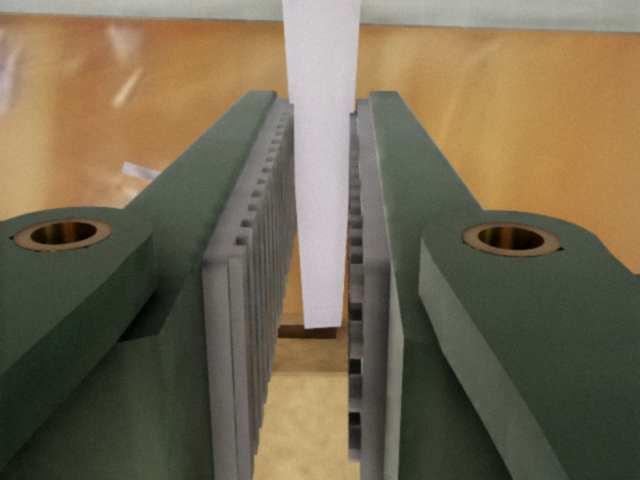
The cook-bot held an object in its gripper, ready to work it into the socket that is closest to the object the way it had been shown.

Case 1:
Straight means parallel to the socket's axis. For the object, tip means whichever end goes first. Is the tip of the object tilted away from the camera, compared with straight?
Yes
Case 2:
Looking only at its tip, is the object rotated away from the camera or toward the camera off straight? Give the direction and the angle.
Away from the camera, 4°
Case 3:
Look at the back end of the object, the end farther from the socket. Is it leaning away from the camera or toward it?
Toward it
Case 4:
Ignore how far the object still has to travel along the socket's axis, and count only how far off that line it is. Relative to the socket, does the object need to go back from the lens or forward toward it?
Forward toward the lens, 2 mm.
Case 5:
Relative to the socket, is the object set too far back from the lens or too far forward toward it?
Too far back from the lens, 2 mm.
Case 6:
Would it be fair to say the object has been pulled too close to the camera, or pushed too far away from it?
pushed
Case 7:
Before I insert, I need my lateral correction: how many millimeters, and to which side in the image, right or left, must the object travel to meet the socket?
3 mm, left
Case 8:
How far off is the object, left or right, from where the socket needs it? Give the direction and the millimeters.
3 mm right
